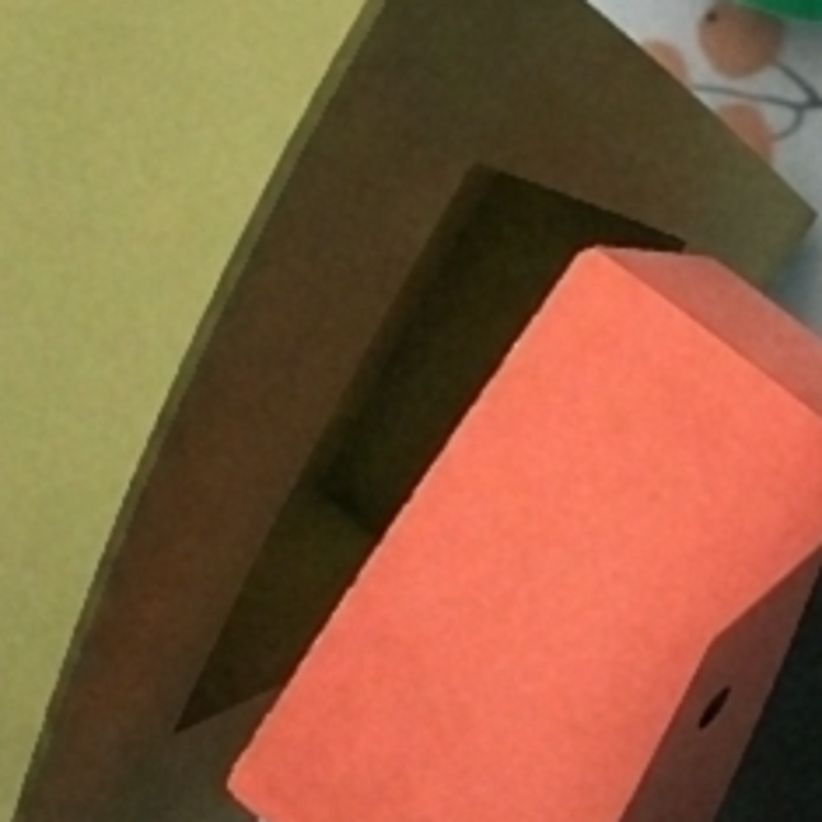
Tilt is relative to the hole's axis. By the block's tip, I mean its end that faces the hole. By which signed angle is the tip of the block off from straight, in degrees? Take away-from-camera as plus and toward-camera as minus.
-8°
